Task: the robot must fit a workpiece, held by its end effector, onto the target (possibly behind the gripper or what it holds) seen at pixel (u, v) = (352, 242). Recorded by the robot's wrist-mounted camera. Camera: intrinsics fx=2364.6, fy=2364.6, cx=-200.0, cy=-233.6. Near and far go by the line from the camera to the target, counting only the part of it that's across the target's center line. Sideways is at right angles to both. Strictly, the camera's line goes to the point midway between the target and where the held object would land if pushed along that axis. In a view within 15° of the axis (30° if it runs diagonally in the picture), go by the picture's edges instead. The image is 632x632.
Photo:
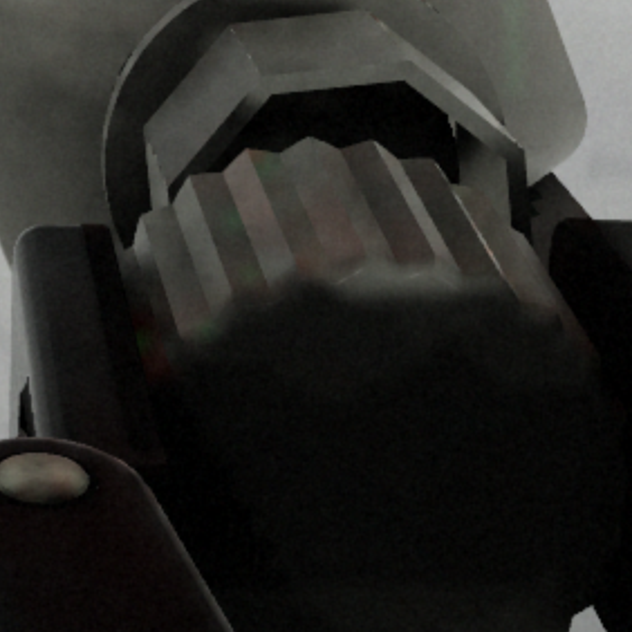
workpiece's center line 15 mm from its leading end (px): (363, 467)
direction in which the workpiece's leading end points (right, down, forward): [0.02, -0.21, 0.98]
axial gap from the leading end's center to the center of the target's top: 7 mm
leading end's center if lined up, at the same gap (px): (373, 276)
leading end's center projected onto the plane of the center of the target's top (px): (300, 322)
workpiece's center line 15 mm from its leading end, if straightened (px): (362, 450)

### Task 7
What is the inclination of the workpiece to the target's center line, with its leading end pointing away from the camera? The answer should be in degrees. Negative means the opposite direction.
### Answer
-4.2

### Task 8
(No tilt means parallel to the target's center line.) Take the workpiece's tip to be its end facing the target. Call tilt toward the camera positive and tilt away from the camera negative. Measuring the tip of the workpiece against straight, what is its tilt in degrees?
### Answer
+4.2°

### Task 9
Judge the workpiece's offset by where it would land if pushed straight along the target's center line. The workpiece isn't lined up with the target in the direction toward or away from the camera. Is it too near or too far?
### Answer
Too far

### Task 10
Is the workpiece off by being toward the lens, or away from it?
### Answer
Away from the lens, 4 mm.
